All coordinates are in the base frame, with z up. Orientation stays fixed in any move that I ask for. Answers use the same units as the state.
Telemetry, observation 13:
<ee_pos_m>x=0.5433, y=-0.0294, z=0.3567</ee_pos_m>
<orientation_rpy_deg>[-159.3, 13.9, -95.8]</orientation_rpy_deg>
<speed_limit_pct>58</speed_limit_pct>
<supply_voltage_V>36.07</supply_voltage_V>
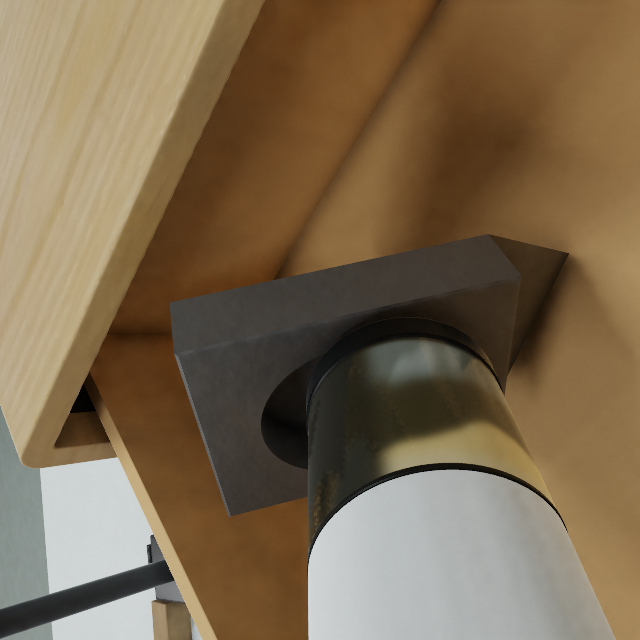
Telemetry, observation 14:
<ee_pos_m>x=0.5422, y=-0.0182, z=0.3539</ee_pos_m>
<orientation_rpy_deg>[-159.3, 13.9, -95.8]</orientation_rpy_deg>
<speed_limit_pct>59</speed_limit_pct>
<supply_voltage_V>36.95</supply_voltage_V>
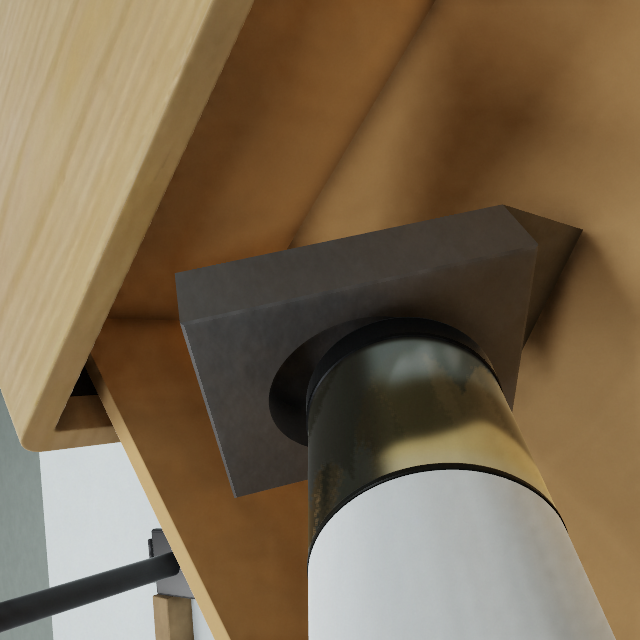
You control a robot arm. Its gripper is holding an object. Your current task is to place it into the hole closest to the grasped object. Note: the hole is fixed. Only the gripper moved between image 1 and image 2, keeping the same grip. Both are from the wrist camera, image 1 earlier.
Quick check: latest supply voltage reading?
36.95 V

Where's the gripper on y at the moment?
-0.0182 m
